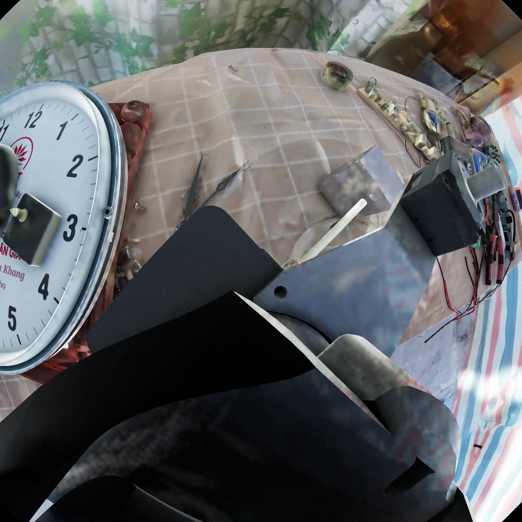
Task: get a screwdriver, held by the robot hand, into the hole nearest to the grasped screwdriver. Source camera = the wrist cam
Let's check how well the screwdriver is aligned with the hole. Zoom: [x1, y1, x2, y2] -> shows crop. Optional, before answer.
[330, 150, 430, 250]
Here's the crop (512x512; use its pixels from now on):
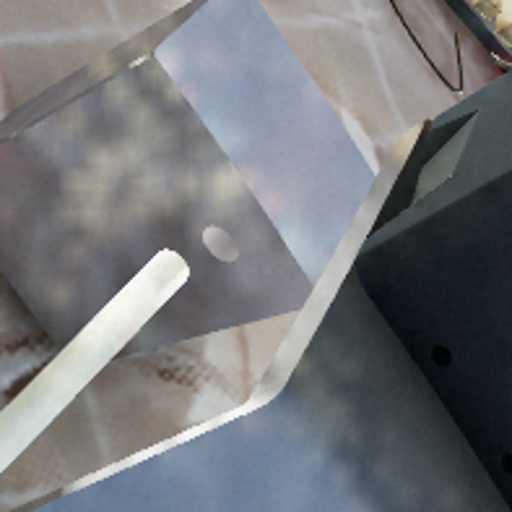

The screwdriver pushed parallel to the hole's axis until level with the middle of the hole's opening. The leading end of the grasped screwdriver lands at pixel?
(205, 229)

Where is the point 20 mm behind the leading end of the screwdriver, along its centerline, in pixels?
(108, 338)

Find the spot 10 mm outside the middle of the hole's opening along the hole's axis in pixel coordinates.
(191, 277)

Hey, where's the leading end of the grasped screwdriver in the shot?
(173, 265)

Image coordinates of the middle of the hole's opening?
(220, 244)

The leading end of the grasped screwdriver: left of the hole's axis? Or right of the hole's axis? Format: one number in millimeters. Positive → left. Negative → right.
3.6

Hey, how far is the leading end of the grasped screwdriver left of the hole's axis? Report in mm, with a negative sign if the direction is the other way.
3.6
